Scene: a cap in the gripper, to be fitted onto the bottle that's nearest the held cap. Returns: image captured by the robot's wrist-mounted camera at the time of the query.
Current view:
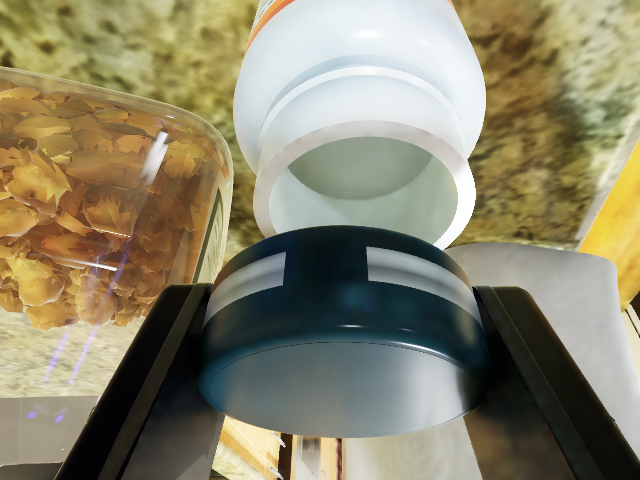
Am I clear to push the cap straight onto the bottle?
Not yet. Shift the cap 4.0 mm right and 5.2 mm toward the camera. Then guide it straight on.

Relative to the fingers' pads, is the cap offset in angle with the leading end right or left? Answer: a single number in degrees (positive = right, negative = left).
0

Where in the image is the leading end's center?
(340, 308)

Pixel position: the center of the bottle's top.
(361, 214)

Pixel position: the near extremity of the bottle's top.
(361, 119)

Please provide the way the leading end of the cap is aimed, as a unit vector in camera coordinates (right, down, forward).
[0.02, -0.76, 0.65]

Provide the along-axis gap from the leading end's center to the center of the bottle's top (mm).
14.8 mm

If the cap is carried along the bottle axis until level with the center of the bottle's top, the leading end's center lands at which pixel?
(339, 235)

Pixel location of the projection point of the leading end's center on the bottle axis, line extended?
(366, 289)

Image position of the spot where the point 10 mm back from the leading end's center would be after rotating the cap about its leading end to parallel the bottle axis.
(340, 371)
